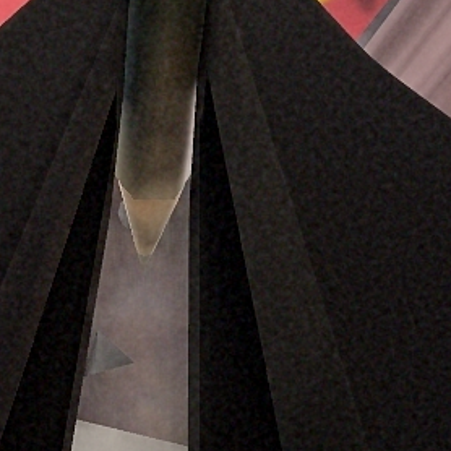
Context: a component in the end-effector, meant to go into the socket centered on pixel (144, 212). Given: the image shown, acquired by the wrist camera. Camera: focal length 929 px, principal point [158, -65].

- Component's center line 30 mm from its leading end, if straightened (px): [159, 78]
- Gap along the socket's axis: 0.4 mm
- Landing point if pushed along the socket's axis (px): [142, 274]
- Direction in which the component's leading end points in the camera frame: [-0.07, 0.84, 0.53]
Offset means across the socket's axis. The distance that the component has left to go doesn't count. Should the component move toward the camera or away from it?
away
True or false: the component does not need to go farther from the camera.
False
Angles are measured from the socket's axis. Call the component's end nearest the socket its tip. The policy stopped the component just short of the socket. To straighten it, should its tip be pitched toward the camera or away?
Its tip should be pitched away from the camera.
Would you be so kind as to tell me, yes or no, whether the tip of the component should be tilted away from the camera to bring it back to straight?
Yes
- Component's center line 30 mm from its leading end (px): [161, 71]
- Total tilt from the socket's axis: 2.2°
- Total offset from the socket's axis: 8.7 mm
